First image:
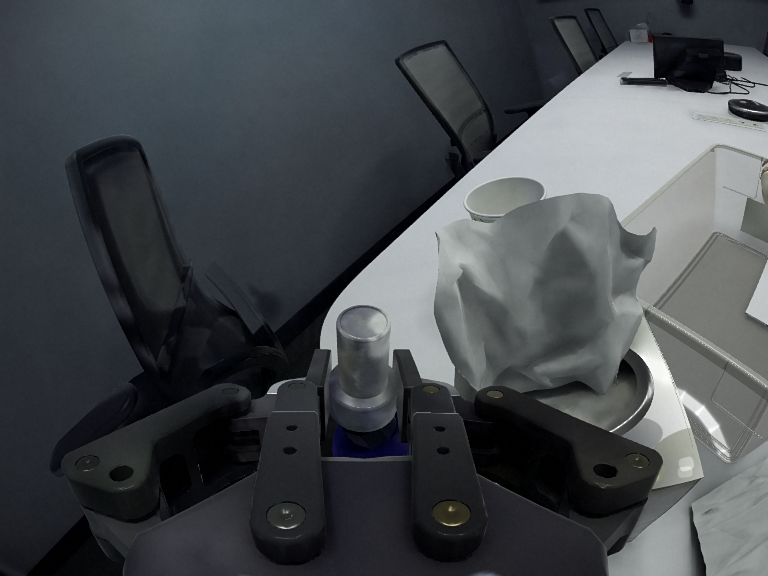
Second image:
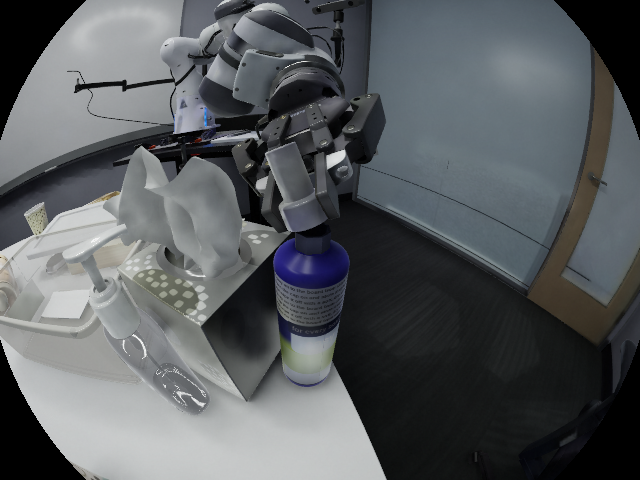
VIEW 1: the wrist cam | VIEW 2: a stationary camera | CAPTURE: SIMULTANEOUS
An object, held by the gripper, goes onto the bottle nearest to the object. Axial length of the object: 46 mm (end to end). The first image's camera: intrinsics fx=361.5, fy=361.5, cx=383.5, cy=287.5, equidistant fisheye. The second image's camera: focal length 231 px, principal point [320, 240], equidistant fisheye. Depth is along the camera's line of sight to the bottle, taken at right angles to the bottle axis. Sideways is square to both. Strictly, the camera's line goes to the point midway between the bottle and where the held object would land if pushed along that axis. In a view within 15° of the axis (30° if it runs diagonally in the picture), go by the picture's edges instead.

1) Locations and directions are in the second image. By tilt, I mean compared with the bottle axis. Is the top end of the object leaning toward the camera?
No
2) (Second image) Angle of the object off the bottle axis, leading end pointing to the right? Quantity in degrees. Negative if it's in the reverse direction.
22
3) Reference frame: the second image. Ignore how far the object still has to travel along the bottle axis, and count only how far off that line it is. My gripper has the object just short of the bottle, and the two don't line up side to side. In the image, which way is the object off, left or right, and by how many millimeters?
Left, 2.5 mm
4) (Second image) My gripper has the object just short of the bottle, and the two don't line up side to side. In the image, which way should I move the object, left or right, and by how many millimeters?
Right, 2.5 mm
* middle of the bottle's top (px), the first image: [362, 413]
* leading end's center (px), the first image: [362, 403]
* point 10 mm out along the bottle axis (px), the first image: [353, 400]
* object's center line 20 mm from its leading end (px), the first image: [363, 372]
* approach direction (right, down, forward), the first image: [0.34, 0.75, 0.57]
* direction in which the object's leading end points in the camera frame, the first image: [-0.05, 0.81, 0.59]
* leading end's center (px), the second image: [308, 219]
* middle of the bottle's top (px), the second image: [312, 228]
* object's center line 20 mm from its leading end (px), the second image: [296, 189]
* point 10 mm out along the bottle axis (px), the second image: [313, 213]
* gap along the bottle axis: 6.0 mm
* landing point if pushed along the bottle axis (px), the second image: [308, 228]
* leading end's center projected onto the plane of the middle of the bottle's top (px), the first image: [368, 411]
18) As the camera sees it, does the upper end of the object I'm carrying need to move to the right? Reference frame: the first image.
No
